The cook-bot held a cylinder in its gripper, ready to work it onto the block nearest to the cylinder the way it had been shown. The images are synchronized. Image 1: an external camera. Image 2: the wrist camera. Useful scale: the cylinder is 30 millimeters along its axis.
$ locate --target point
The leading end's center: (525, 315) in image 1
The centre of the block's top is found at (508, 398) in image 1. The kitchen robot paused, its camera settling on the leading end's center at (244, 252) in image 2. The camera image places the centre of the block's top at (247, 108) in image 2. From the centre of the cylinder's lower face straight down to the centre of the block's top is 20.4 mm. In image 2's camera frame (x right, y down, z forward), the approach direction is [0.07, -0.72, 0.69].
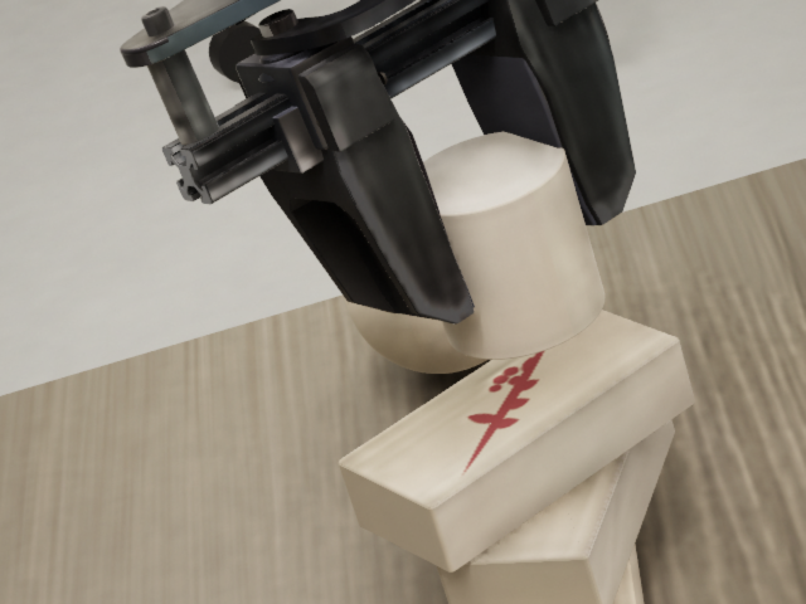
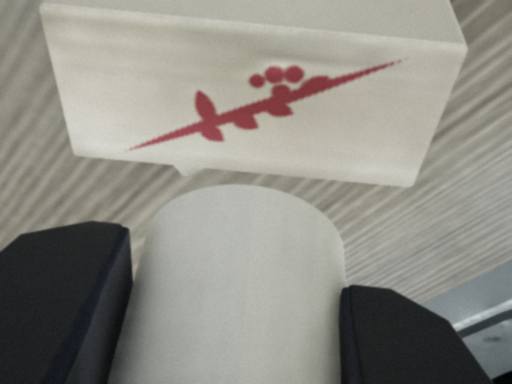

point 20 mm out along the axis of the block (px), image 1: (481, 307)
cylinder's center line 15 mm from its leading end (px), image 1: (504, 243)
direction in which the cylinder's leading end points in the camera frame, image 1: [0.27, 0.85, 0.46]
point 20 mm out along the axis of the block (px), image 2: (236, 199)
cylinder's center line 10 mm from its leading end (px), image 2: (238, 311)
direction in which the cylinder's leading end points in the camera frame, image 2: [0.06, -0.71, 0.70]
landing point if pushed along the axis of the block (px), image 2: (253, 159)
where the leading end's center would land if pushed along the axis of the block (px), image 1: (553, 410)
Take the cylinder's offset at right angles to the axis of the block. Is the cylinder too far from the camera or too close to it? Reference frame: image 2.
Too far from the camera, by 10.9 mm.
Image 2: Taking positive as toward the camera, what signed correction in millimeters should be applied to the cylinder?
+10.9 mm
